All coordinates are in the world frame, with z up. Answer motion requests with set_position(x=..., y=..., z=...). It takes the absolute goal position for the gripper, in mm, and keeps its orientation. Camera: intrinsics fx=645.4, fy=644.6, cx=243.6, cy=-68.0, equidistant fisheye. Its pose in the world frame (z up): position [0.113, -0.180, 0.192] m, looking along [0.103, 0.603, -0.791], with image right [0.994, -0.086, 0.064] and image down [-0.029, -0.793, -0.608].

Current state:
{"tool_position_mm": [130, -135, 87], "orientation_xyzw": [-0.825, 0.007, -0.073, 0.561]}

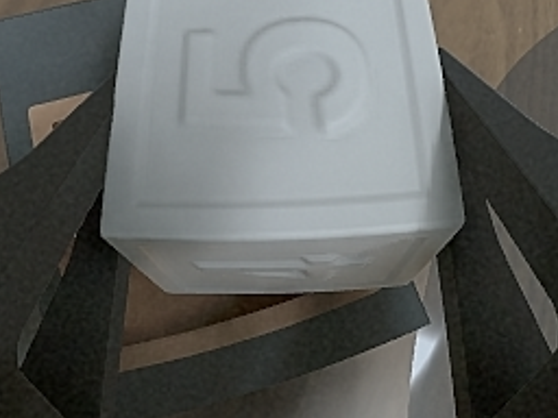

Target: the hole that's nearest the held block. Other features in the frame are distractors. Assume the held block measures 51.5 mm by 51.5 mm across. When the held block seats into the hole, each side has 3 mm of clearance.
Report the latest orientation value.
[-0.825, 0.007, -0.073, 0.561]
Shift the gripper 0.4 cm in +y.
set_position(x=130, y=-131, z=87)
